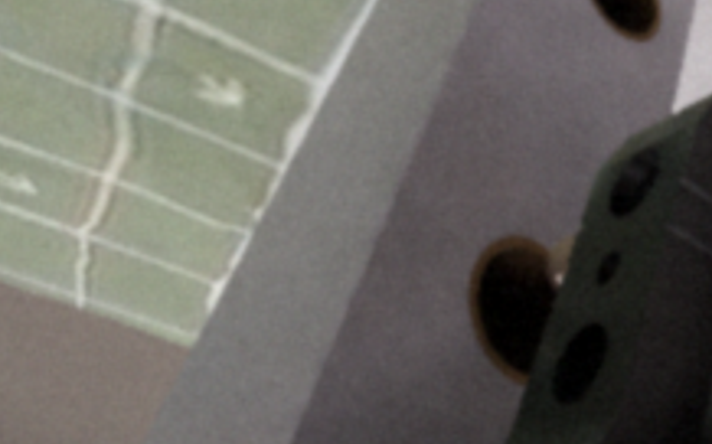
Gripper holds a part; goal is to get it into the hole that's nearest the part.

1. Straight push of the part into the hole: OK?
Not yet. Tilt the part's rear end 12° farther from the camera, pivoting on its leading end. Move the part 3 mm down in the image. Then guide it straight in.
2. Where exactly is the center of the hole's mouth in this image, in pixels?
(529, 310)
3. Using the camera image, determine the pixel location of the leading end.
(572, 271)
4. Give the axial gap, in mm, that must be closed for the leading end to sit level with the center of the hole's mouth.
9 mm
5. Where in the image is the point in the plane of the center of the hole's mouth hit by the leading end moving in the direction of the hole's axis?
(520, 291)
